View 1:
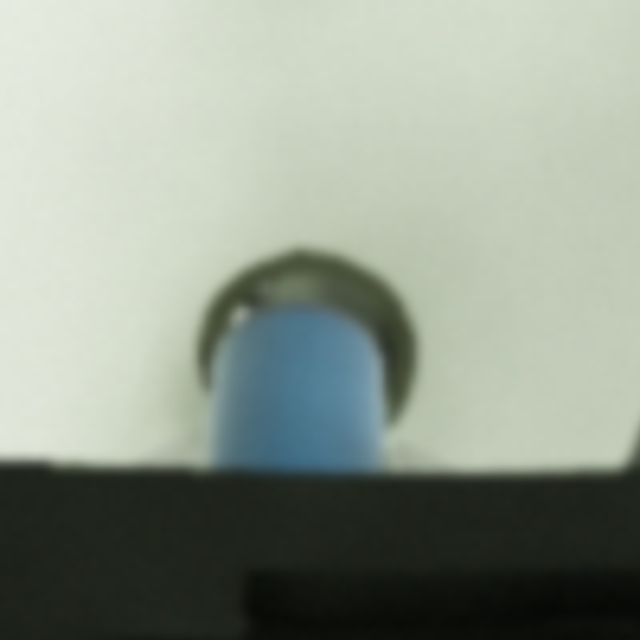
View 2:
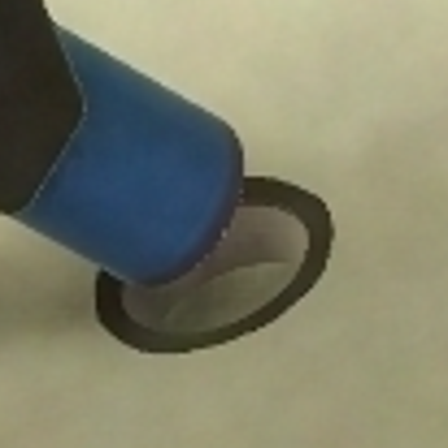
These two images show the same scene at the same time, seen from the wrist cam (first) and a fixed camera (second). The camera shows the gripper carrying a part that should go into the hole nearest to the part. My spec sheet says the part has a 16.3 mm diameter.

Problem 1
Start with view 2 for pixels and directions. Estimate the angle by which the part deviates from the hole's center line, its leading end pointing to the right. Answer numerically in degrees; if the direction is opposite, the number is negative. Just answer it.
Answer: 27
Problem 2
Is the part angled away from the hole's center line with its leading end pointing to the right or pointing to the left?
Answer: right
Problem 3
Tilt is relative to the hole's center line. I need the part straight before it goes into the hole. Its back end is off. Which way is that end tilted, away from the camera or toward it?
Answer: Toward the camera.
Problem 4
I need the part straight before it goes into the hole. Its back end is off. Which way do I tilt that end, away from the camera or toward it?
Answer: Away from the camera.
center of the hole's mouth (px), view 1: (308, 357)
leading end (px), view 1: (297, 369)
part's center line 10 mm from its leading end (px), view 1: (296, 426)
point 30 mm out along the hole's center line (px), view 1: (271, 386)
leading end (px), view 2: (178, 202)
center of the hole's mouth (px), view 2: (213, 265)
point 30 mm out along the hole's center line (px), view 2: (96, 8)
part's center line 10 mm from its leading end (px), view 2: (97, 157)
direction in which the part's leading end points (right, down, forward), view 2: [0.67, 0.39, 0.63]
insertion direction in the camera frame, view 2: [0.32, 0.73, 0.60]
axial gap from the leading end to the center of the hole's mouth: 7.6 mm
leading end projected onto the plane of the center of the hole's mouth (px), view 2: (207, 266)
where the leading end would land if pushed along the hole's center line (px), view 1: (306, 362)
